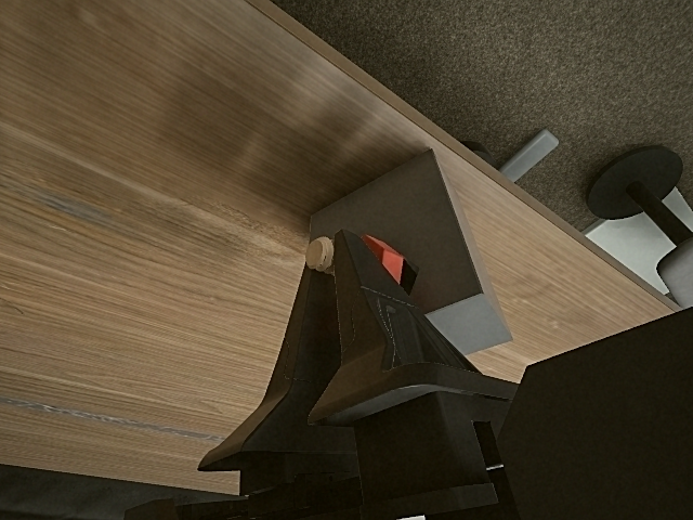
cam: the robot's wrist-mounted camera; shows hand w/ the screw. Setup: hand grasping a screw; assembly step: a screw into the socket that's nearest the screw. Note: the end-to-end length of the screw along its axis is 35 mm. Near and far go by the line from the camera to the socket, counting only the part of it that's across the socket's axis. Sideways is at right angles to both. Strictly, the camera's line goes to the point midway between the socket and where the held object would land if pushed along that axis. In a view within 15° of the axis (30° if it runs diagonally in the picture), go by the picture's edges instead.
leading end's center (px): (379, 274)
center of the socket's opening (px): (386, 282)
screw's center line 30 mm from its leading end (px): (325, 255)
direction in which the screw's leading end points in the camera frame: [0.71, 0.25, 0.66]
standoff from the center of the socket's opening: 6 mm
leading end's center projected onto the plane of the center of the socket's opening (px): (386, 282)
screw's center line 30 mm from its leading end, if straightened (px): (338, 229)

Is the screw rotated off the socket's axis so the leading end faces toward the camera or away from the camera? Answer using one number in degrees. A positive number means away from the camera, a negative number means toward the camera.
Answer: 8

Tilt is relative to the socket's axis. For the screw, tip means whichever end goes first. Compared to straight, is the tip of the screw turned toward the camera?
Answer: No

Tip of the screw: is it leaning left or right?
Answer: Right.

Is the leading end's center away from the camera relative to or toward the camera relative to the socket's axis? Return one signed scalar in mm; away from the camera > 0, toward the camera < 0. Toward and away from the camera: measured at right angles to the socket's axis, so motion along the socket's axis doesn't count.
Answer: 0

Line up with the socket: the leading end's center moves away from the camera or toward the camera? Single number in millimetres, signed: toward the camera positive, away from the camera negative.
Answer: 0
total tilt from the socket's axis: 21°
